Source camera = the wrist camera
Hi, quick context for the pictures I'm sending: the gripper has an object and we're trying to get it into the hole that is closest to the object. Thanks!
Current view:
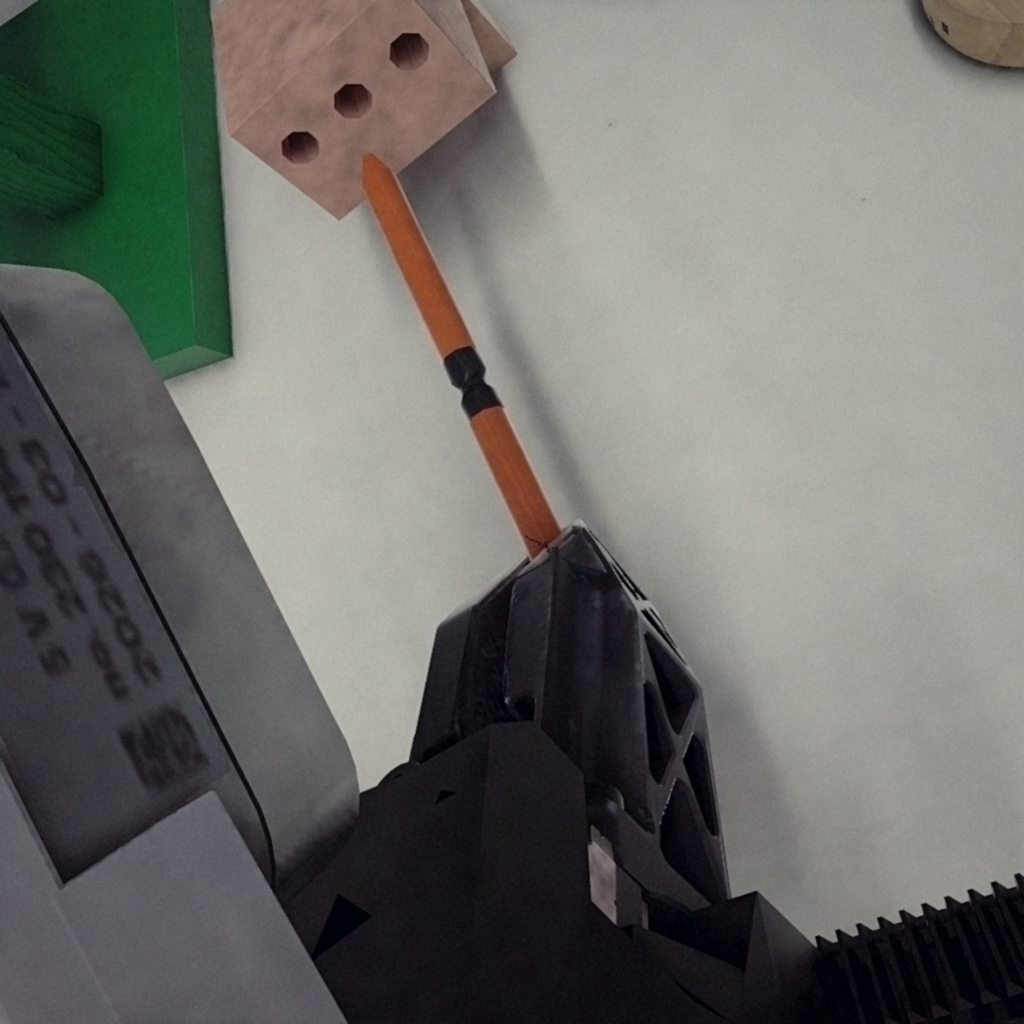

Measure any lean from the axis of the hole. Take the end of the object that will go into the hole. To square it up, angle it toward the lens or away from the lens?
Away from the lens
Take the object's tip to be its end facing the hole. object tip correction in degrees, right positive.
8
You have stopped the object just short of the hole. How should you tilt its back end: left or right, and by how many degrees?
Left, 8°
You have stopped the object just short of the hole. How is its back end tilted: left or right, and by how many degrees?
Right, 8°
